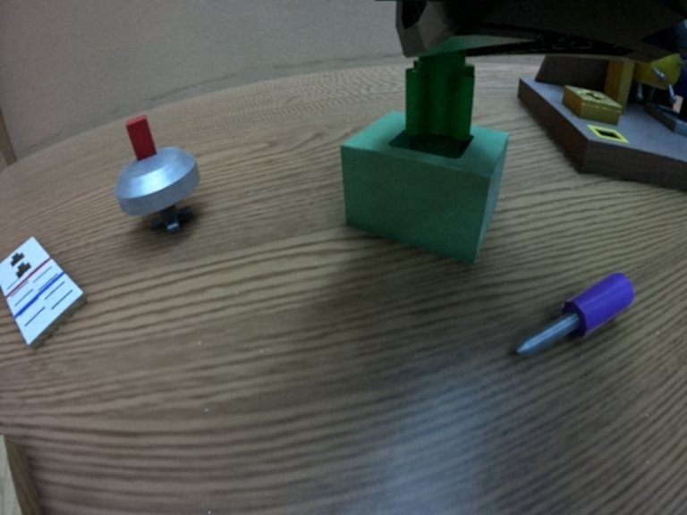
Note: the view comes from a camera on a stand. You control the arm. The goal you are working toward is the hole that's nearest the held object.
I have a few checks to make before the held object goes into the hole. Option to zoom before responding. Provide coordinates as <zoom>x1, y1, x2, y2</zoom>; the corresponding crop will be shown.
<zoom>360, 40, 530, 210</zoom>
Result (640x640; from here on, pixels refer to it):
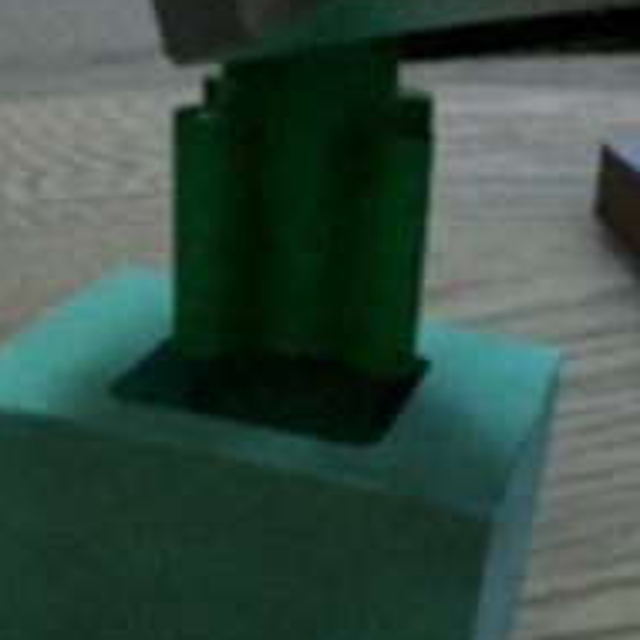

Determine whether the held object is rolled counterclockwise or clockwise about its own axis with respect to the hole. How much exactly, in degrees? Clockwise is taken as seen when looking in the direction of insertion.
counterclockwise, 12°

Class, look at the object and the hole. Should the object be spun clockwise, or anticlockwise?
clockwise

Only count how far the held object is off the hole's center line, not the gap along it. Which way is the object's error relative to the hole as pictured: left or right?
Right

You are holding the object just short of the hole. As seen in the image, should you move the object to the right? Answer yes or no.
No

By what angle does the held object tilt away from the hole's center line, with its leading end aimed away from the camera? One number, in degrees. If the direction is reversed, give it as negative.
1

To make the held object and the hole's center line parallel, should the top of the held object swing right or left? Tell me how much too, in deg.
0°

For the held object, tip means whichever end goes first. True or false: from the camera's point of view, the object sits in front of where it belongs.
False

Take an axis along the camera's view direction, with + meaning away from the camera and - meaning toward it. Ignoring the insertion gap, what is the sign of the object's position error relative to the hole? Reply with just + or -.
+

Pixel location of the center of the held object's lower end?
(301, 324)

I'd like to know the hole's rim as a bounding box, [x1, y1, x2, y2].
[95, 311, 437, 452]

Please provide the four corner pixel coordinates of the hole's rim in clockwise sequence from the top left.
(95, 395), (198, 311), (437, 357), (373, 452)

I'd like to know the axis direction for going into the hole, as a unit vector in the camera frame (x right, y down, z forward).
[0.07, 0.75, 0.65]

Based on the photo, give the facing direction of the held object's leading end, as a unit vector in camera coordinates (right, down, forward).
[0.07, 0.74, 0.67]

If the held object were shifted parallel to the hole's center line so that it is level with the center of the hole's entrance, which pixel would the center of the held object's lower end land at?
(300, 342)
